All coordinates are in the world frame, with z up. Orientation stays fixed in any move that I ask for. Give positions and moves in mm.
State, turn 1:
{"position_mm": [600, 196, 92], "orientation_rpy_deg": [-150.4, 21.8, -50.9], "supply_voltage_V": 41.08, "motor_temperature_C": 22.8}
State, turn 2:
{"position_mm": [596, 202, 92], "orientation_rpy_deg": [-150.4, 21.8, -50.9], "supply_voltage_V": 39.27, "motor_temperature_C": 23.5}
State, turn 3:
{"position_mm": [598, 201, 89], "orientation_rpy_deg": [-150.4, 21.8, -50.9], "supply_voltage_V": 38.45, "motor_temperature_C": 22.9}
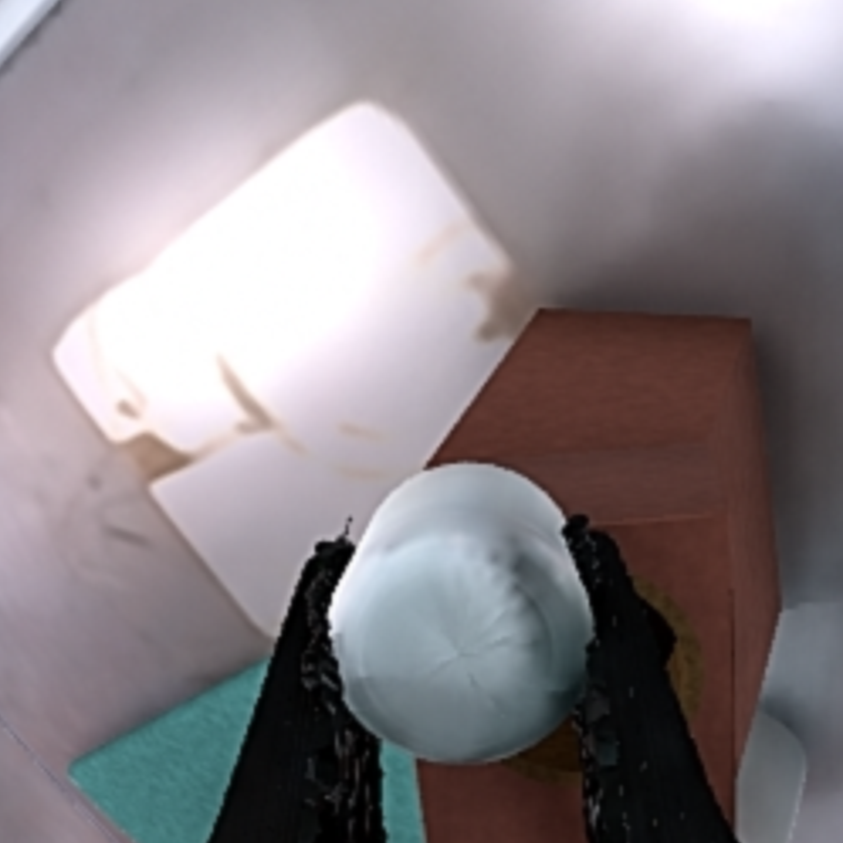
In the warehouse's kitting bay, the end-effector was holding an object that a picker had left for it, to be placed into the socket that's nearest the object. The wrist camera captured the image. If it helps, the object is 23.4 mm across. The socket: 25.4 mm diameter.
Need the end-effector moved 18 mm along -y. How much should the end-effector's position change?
[0, -18, 0]

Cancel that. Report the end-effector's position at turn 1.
[600, 196, 92]

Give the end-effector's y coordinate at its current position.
201
